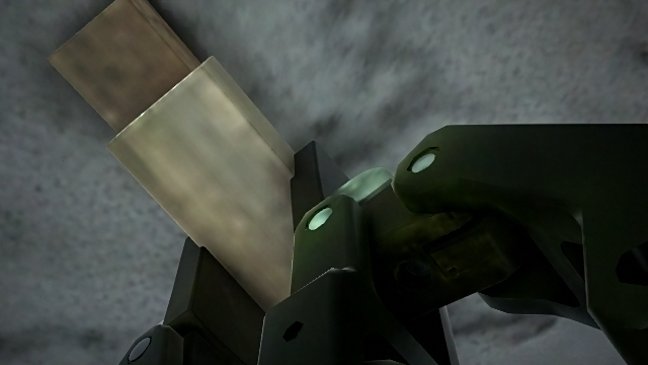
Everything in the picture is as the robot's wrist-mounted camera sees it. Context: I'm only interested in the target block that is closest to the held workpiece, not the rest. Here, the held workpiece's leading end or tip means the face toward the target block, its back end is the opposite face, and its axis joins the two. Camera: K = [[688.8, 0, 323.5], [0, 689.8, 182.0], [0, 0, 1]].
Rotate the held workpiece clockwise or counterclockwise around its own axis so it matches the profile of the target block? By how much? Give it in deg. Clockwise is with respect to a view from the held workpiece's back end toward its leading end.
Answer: 1° clockwise
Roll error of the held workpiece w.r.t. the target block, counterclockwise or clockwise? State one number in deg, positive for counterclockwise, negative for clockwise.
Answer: 1
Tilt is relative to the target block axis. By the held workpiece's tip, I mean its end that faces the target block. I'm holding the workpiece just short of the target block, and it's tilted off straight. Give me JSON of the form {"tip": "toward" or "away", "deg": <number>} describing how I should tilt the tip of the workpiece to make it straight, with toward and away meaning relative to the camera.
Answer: {"tip": "toward", "deg": 4}
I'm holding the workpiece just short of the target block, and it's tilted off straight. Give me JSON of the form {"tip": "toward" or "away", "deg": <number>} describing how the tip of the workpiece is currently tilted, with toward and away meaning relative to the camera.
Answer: {"tip": "away", "deg": 4}
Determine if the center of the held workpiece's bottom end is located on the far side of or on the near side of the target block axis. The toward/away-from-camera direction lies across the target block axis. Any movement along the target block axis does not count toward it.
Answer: far side
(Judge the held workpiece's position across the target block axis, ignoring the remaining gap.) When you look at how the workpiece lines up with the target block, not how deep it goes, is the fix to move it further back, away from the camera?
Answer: No
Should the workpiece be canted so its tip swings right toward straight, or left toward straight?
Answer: Left
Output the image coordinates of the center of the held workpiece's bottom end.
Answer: [282, 221]
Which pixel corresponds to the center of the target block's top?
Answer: [190, 143]
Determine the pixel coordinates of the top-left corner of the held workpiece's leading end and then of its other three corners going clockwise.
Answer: [124, 128], [212, 54], [425, 306], [341, 364]
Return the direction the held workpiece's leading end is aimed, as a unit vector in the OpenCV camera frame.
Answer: [0.00, -0.33, 0.95]
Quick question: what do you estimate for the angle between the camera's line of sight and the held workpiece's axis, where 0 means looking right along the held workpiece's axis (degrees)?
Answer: 22
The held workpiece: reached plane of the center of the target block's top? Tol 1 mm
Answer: no
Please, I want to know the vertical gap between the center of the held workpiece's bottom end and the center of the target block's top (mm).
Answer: 29.5
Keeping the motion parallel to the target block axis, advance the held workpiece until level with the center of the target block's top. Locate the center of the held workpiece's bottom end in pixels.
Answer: [280, 170]
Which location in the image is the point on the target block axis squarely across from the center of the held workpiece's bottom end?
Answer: [176, 190]
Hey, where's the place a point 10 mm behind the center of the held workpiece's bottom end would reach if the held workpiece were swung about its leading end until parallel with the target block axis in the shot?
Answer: [282, 242]
